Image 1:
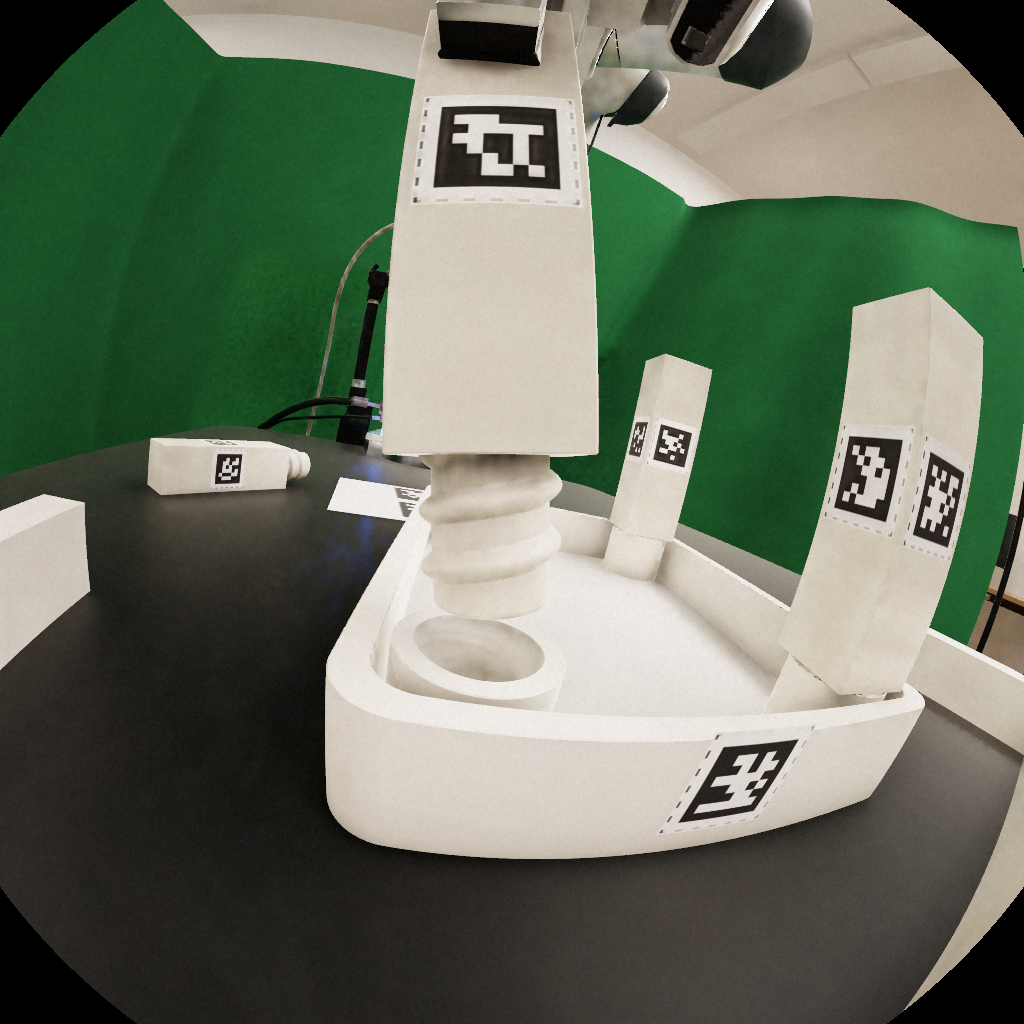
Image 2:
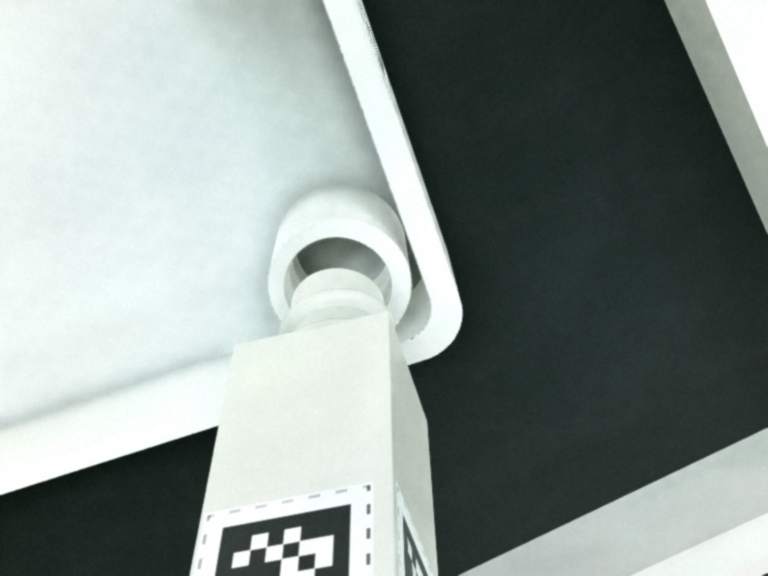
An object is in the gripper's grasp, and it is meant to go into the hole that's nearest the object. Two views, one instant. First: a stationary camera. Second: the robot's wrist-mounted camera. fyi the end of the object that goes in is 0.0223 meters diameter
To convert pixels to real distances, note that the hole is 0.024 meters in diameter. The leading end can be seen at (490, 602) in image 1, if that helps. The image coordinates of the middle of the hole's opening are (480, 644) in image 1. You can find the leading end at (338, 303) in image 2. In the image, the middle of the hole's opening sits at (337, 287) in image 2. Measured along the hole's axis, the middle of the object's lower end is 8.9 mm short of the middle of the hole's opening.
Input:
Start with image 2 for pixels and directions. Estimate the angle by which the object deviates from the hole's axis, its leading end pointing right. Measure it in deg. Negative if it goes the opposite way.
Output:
0.4
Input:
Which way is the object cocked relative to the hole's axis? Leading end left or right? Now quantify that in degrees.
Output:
0.4° right
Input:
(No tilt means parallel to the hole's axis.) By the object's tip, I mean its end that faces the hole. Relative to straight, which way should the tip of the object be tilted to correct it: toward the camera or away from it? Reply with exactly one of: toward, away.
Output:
away
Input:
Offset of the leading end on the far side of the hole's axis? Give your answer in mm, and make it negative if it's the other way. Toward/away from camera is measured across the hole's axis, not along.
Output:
-0.2
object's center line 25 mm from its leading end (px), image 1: (490, 459)
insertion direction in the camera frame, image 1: [-0.21, 0.96, 0.18]
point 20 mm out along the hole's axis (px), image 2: (336, 326)
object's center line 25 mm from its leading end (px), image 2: (334, 382)
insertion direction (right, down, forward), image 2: [-0.03, -0.41, 0.91]
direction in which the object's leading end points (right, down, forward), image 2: [-0.01, -0.60, 0.80]
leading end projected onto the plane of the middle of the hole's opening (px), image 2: (339, 286)
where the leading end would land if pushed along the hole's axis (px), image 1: (481, 645)
